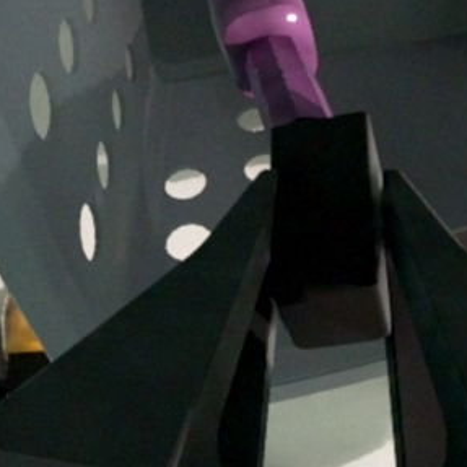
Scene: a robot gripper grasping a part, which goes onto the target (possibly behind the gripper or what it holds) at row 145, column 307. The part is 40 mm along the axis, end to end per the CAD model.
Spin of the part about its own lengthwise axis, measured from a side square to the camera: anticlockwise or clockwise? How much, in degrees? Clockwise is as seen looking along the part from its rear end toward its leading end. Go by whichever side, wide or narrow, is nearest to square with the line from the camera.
anticlockwise, 11°

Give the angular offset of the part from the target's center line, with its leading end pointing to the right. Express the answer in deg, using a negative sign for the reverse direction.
14

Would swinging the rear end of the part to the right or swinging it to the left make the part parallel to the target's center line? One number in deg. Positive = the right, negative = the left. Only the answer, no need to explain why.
14

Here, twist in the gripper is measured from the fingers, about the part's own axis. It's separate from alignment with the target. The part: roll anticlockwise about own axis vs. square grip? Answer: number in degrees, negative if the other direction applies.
12

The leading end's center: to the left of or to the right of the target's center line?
right

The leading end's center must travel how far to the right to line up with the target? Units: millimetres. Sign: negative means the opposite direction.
-3.0

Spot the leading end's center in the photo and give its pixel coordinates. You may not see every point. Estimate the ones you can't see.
[327, 156]

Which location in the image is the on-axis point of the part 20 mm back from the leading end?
[329, 229]

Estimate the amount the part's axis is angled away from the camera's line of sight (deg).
40°

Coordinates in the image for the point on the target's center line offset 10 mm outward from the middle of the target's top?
[318, 175]

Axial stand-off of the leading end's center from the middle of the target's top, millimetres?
5.1 mm

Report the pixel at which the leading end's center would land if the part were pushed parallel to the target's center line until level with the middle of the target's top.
[321, 142]

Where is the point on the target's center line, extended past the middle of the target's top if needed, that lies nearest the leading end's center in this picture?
[312, 160]

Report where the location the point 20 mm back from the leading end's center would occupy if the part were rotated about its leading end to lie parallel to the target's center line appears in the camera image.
[356, 223]

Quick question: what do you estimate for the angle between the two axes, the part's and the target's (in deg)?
14°
